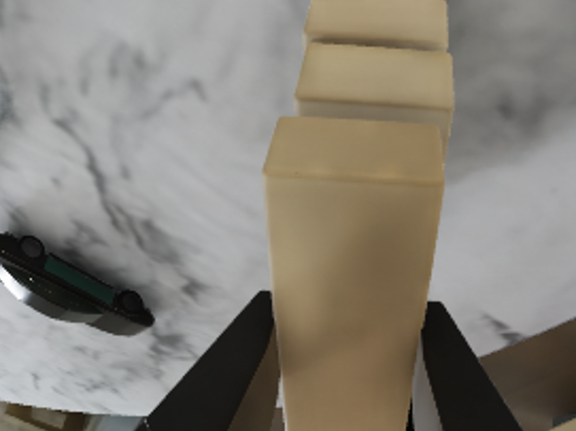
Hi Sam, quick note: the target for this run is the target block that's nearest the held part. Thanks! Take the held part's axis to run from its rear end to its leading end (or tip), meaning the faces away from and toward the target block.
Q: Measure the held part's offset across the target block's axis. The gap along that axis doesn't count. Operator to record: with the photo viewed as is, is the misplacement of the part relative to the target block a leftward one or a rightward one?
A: Leftward
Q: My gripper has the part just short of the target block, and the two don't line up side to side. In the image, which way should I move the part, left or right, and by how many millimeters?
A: Right, 2 mm
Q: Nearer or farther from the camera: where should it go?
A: farther
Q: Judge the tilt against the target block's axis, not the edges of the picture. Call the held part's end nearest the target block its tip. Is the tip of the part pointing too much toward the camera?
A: No
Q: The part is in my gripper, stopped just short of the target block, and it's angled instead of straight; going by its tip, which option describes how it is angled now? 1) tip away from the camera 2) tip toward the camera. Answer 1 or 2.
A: 1
